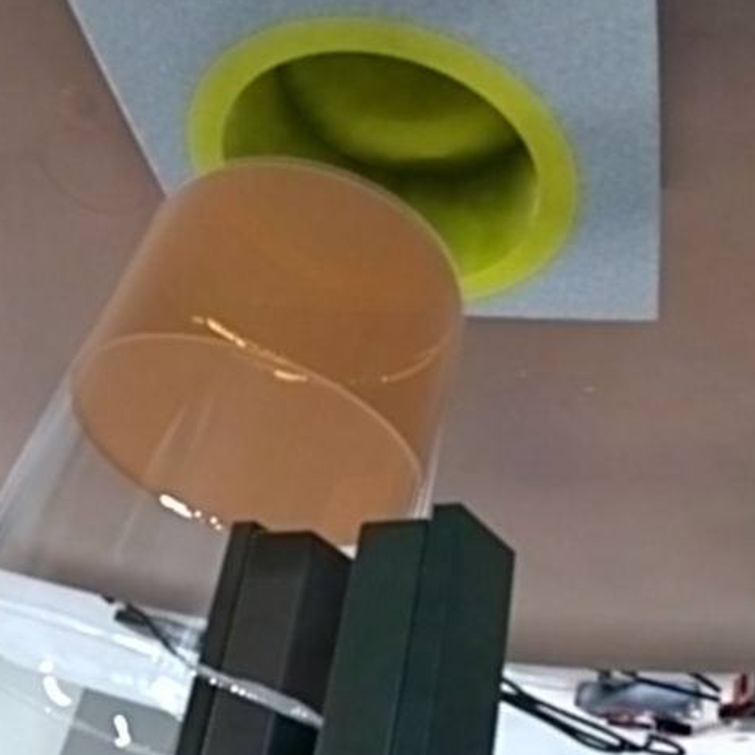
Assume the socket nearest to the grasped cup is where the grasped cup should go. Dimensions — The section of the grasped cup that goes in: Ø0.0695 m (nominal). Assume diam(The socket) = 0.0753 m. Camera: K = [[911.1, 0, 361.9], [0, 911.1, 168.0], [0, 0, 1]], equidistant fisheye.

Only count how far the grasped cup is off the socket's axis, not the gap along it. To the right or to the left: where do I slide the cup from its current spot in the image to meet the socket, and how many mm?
To the right, 8.1 mm

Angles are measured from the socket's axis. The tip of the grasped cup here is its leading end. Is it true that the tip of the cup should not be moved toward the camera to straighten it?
No

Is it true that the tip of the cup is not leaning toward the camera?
Yes

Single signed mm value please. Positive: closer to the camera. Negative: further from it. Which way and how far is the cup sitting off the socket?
-3.0

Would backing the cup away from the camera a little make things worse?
Yes
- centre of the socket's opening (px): [376, 180]
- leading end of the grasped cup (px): [307, 274]
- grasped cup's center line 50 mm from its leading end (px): [234, 470]
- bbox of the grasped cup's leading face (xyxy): [163, 151, 461, 371]
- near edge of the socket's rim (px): [417, 62]
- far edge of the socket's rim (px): [344, 271]
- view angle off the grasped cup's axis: 49°
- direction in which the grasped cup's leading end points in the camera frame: [0.22, -0.63, 0.74]
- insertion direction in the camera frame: [0.23, -0.70, 0.68]
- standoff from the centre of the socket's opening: 28.9 mm
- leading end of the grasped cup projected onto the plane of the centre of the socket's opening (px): [340, 178]
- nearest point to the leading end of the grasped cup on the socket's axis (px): [346, 278]
